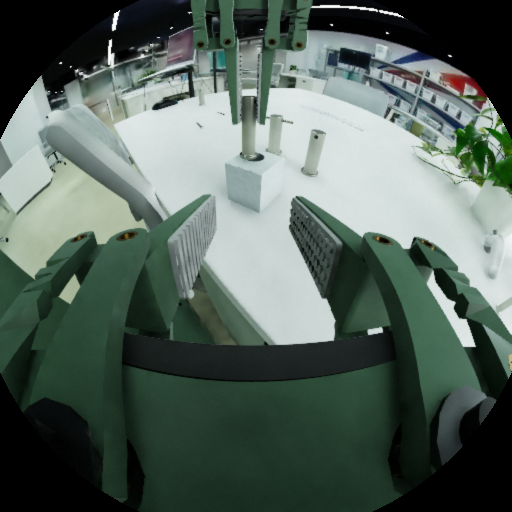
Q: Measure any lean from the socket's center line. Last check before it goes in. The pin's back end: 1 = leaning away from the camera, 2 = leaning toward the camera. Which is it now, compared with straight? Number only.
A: 1
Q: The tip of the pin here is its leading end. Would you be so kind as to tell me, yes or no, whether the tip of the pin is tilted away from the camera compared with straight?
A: No
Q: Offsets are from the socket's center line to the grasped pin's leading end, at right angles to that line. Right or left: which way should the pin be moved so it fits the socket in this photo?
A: right
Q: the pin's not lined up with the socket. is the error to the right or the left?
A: to the left
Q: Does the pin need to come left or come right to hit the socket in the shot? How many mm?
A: Right, 5.9 mm
